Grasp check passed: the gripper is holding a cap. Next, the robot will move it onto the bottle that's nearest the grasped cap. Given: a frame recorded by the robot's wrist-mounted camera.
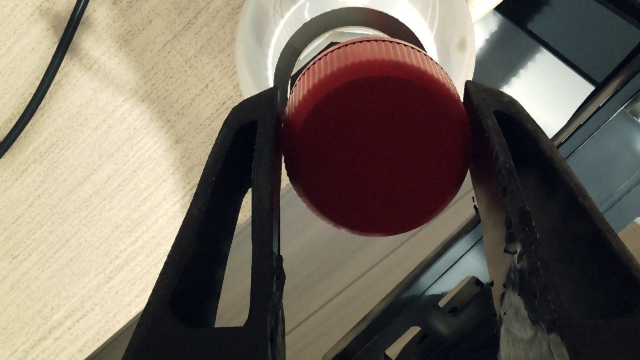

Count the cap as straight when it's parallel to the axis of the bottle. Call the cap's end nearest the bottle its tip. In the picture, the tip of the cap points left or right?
left

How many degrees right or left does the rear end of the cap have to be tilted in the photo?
2° left.

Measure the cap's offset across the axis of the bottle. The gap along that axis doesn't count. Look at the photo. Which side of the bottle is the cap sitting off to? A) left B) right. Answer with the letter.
B

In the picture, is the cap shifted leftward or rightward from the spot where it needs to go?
It's shifted rightward.

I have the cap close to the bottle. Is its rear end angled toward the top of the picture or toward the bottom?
Bottom

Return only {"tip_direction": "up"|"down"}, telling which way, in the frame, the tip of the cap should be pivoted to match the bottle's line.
{"tip_direction": "down"}

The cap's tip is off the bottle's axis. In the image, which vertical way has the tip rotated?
Up

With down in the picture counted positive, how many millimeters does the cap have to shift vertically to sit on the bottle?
-1.1 mm
